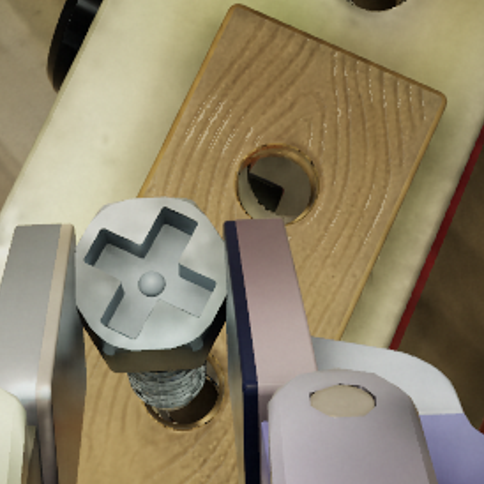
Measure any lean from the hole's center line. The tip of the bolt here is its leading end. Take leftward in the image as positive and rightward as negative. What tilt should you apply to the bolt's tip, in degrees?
2°
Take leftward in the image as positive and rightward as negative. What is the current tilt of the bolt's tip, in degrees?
-2°
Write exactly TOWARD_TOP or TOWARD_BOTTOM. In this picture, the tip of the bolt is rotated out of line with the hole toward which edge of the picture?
TOWARD_BOTTOM
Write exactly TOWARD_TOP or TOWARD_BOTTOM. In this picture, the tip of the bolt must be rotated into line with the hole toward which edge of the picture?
TOWARD_TOP
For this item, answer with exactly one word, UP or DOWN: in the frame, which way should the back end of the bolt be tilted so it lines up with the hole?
DOWN
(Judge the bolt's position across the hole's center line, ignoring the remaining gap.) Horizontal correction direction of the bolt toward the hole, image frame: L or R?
R
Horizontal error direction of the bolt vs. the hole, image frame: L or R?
L
